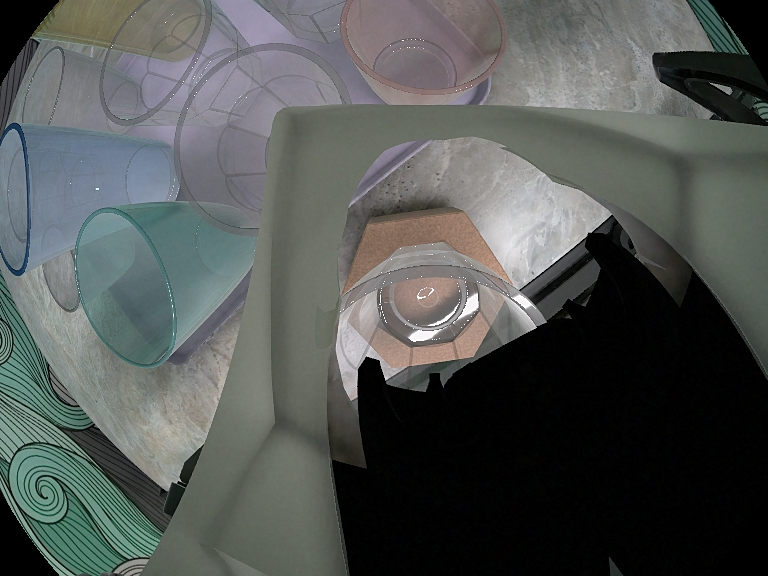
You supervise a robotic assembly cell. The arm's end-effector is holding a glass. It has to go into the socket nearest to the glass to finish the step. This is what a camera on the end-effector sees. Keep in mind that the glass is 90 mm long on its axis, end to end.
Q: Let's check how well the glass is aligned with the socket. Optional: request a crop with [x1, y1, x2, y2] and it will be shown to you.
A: [260, 170, 490, 400]
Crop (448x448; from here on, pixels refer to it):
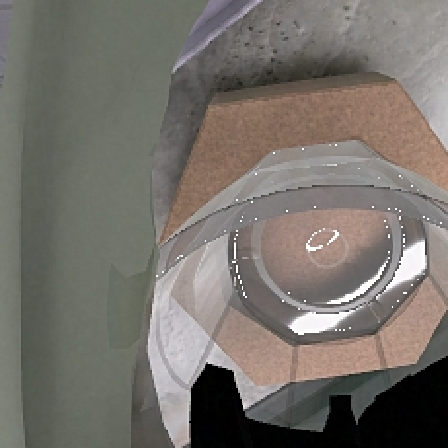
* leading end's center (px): (326, 244)
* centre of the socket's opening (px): (323, 247)
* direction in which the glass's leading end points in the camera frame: [0.11, -0.32, 0.94]
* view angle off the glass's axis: 20°
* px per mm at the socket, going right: 3.2
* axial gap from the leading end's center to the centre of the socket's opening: 0.6 cm
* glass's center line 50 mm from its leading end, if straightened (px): (350, 323)
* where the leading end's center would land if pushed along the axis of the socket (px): (324, 236)
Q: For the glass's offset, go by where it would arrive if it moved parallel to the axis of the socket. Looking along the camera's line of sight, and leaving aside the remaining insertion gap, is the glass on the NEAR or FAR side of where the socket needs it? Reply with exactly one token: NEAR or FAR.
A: NEAR
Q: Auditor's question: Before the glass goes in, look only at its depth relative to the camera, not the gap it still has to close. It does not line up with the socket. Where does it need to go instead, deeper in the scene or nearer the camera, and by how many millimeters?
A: Deeper in the scene, 4 mm
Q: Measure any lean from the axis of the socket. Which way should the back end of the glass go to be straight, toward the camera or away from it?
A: Away from the camera, by 2°.
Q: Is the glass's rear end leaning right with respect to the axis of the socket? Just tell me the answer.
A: no
